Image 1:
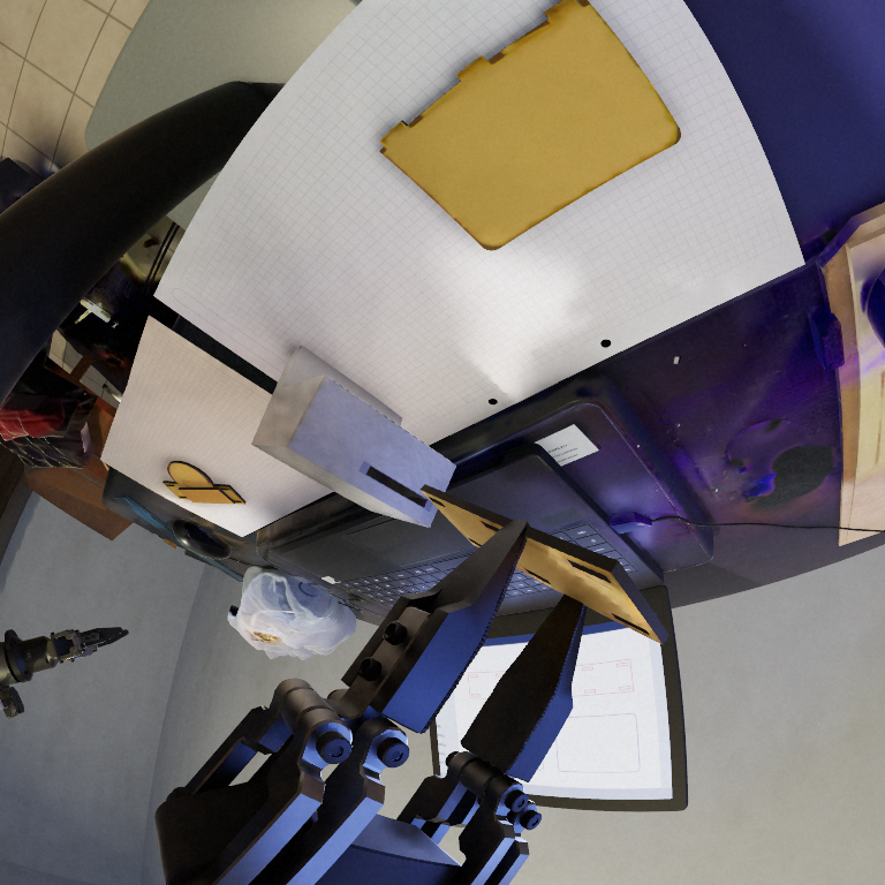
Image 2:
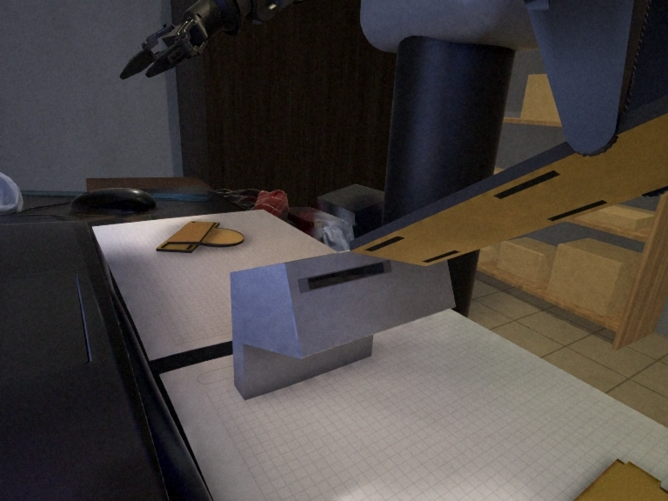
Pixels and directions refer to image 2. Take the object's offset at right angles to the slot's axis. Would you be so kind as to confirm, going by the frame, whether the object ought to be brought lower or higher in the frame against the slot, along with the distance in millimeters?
Lower, 5 mm
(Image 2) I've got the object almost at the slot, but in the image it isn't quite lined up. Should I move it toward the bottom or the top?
bottom
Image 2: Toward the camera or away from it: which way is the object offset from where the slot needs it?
Toward
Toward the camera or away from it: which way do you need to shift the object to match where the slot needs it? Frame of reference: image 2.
Away
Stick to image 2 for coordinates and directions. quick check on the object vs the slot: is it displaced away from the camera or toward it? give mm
toward the camera, 7 mm
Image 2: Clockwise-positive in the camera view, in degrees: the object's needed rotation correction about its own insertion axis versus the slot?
-16°
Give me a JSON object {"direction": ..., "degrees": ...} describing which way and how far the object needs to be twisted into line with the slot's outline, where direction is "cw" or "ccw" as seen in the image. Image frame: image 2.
{"direction": "ccw", "degrees": 16}
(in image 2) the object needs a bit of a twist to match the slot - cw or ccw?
ccw
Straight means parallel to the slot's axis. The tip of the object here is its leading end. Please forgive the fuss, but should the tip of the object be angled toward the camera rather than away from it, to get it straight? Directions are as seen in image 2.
No
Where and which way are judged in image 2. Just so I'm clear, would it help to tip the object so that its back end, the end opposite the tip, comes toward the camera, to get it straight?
Yes
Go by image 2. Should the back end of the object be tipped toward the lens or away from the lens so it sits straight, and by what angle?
Toward the lens, 9°
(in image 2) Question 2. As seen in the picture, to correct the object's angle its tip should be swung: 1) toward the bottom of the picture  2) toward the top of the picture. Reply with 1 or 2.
2
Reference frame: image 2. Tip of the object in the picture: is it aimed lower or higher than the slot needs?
lower
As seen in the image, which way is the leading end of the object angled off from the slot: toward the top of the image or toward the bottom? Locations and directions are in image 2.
bottom
